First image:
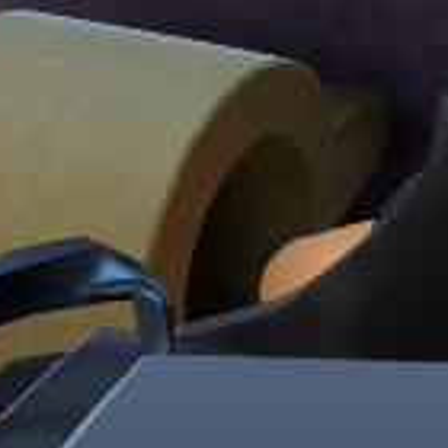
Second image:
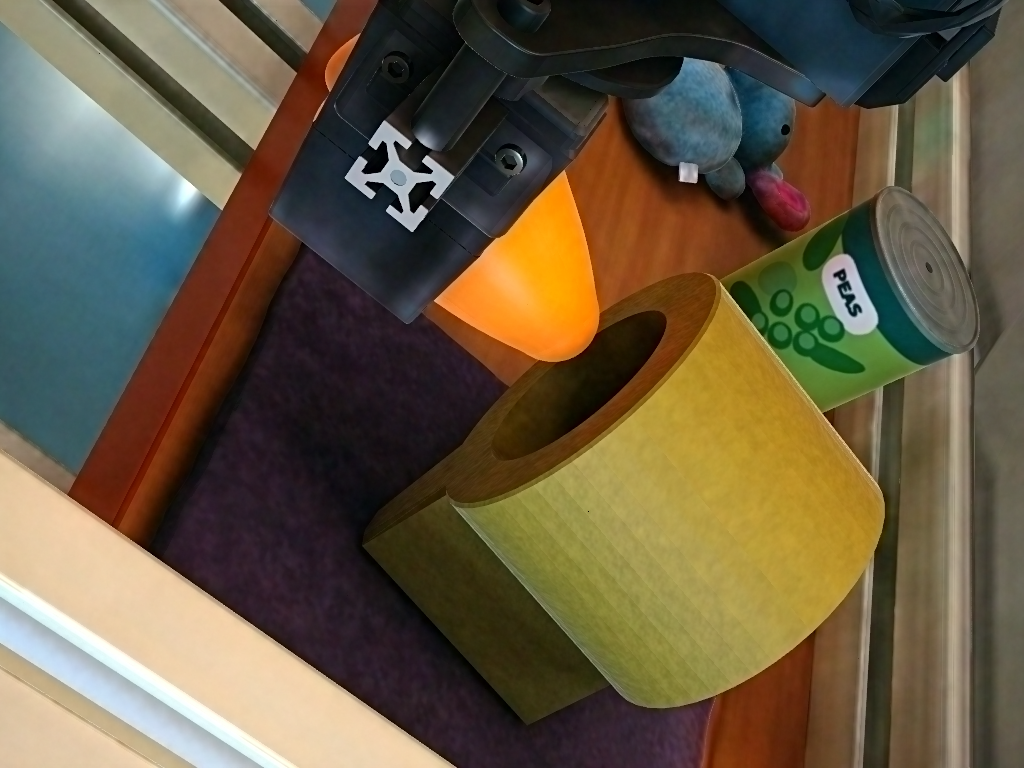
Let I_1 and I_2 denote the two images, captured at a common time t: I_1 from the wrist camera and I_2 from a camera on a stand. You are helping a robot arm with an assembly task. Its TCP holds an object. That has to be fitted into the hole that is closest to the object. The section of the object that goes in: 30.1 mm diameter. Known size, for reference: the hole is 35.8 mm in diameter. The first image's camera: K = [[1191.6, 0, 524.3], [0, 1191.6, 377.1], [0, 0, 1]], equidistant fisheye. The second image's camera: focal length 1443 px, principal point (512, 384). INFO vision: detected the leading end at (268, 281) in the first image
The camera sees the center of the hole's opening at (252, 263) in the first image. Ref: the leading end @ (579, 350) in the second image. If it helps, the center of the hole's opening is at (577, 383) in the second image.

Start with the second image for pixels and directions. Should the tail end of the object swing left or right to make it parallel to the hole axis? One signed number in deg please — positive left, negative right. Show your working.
Leading end at (579, 350)
50 mm back along its center line: (386, 97)
If it were straight, that would be at (374, 102)
The difference has a component of 11.6 px right
At about 6.76 px/mm, that's 11.6 / 6.76 = 1.7 mm
Its tail end leans asin(1.7 / 50) = 2° that way, so its leading end points left
Answer: 2
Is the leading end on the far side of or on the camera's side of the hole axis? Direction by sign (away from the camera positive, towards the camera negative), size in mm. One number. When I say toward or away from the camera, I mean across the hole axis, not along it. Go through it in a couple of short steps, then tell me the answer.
The second image: leading end at (579, 350), hole at (577, 383)
The first image: leading end at (268, 281), hole at (252, 263)
Let g be the gap along the axis, d the offset away from the second image's camera, and s the offset to the right in the second image
s ≈ 3.7 mm
In the second image it looks 3.9 mm out along the axis: 0.96 g + 0.28 d = 3.9
In the first image it looks 1.7 mm across the axis (down is positive): 0.56 d + 0.83 s = 1.7
Solving: g = 4.8 mm, d = -2.4 mm
Answer: -2.4
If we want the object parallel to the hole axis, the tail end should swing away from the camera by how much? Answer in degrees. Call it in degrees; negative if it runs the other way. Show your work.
If it were straight, the object would be seen about 75° from end-on
It's seen about 69° from end-on
Its tail end leans 75 - 69 = 6° towards the camera, so its leading end points away from the camera
Answer: 6
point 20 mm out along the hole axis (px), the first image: (387, 300)
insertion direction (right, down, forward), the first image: [-0.94, -0.27, 0.19]
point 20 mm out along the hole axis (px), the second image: (499, 290)
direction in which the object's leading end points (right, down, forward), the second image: [0.58, 0.73, 0.35]
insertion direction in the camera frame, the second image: [0.63, 0.74, 0.25]
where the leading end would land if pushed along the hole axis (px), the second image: (597, 372)
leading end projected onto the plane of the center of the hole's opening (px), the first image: (237, 272)
